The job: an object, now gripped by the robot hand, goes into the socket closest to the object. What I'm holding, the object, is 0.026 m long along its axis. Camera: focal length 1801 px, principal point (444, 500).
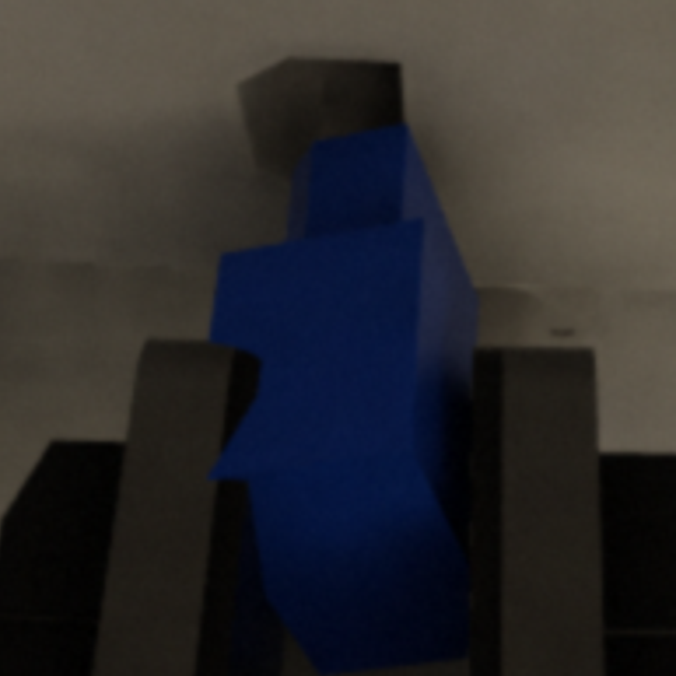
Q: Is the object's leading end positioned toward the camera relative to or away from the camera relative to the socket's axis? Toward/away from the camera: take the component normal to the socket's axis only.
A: Away
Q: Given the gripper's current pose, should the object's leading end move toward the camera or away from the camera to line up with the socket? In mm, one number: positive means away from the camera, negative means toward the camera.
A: -1.4
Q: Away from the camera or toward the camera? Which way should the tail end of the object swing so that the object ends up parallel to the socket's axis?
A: Away
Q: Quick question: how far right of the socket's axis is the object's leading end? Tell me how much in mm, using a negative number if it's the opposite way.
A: 4.2
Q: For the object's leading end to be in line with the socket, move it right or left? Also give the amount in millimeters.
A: Left, 4.2 mm
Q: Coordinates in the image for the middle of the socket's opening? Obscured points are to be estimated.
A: (325, 133)
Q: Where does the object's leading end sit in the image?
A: (384, 227)
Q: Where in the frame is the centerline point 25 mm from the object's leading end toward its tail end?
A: (362, 554)
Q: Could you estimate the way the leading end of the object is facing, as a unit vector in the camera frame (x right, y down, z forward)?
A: [0.03, -0.82, 0.57]
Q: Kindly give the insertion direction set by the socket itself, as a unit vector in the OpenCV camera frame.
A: [0.05, -0.96, 0.27]
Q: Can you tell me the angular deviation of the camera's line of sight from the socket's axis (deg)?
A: 63°
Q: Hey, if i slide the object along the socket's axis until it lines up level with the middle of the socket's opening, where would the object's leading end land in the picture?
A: (390, 149)
